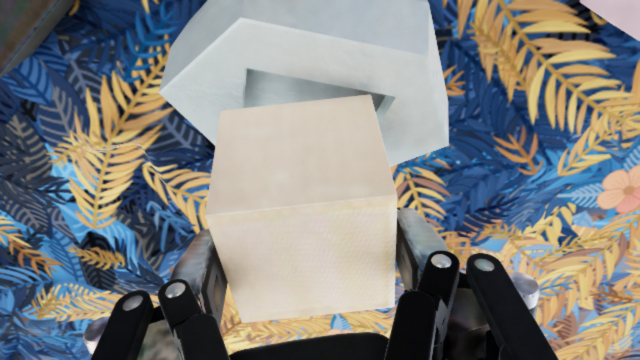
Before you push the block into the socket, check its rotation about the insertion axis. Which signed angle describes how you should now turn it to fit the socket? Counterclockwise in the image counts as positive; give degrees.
-16°
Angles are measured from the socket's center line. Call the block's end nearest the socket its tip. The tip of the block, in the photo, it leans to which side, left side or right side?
left
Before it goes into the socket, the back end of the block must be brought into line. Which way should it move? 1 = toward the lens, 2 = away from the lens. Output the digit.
2
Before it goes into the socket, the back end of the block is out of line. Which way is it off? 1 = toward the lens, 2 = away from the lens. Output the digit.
1
